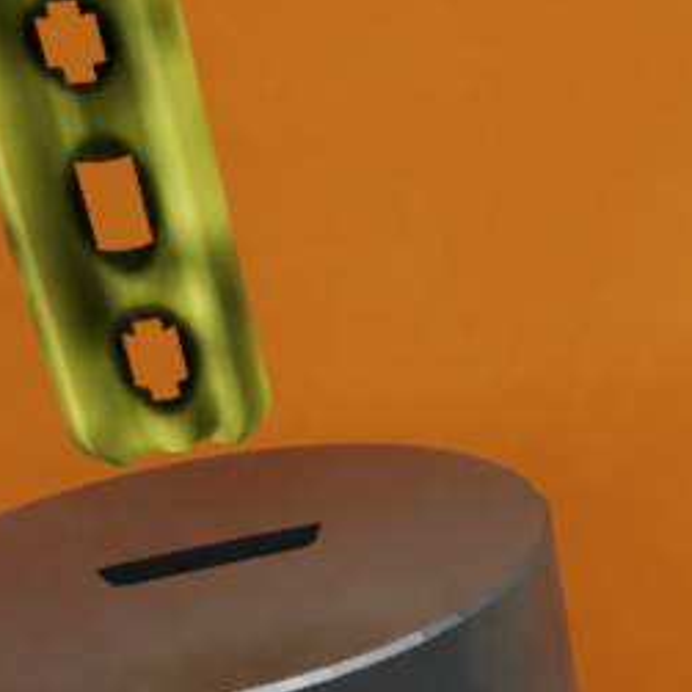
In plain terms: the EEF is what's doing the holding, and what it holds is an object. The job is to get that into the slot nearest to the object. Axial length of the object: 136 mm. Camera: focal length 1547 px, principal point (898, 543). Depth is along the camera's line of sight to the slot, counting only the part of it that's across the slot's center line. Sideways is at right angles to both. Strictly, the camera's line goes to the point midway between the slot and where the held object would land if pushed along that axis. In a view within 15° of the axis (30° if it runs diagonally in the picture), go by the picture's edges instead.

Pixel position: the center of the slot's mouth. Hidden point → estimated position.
(213, 555)

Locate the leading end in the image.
(180, 449)

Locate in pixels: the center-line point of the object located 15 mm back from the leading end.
(127, 249)

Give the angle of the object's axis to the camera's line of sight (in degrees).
66 degrees

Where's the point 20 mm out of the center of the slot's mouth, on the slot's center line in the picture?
(151, 303)

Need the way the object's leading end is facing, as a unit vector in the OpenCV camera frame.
[0.00, 0.86, 0.51]

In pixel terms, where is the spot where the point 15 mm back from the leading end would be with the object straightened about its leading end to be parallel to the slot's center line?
(128, 241)

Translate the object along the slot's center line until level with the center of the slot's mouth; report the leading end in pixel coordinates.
(213, 582)

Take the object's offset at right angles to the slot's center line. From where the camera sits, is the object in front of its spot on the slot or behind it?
in front

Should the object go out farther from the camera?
Yes

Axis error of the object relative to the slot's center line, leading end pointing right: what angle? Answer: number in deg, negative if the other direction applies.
1

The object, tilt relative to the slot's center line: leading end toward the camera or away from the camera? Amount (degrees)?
Away, 7 degrees

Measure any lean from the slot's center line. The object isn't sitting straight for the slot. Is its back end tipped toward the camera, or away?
Toward
